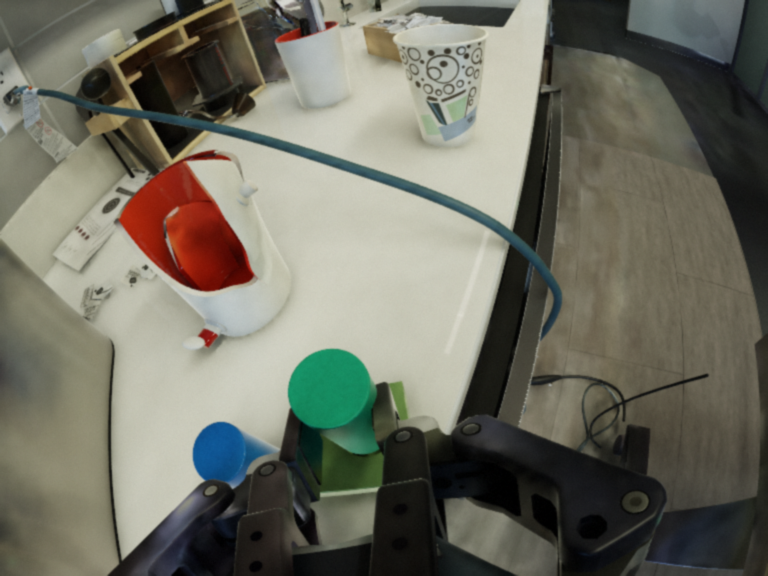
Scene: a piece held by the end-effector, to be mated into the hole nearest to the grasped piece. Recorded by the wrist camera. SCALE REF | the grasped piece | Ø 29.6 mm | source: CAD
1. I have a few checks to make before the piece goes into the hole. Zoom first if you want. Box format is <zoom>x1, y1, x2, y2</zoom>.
<zoom>280, 370, 400, 490</zoom>
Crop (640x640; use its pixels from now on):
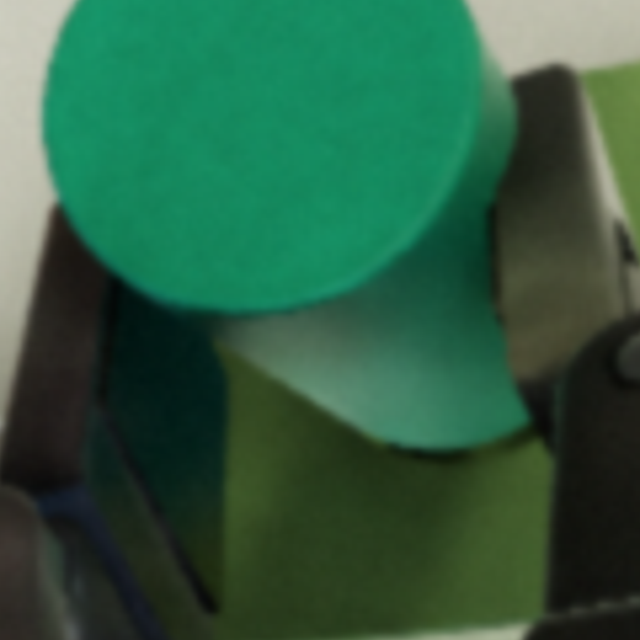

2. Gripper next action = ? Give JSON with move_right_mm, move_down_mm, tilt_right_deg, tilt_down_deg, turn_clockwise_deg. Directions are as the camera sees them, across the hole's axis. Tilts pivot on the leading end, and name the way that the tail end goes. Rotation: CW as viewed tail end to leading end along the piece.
{"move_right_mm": 0.1, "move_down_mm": -0.3, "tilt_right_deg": -1, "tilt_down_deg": -2, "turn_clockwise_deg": 0}

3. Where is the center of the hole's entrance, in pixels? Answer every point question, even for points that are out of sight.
(457, 307)

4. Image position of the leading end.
(443, 295)

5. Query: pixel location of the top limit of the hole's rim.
(460, 159)

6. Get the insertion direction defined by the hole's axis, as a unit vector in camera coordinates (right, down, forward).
[0.16, 0.58, 0.79]

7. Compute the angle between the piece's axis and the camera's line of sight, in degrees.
17

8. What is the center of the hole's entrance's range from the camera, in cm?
18.6 cm

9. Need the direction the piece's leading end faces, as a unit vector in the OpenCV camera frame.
[0.15, 0.56, 0.82]

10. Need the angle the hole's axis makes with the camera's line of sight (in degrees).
19

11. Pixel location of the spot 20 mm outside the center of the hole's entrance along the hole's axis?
(408, 252)

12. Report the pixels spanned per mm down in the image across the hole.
9.9

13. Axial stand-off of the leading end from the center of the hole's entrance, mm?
6 mm

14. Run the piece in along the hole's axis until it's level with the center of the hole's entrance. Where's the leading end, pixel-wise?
(456, 310)
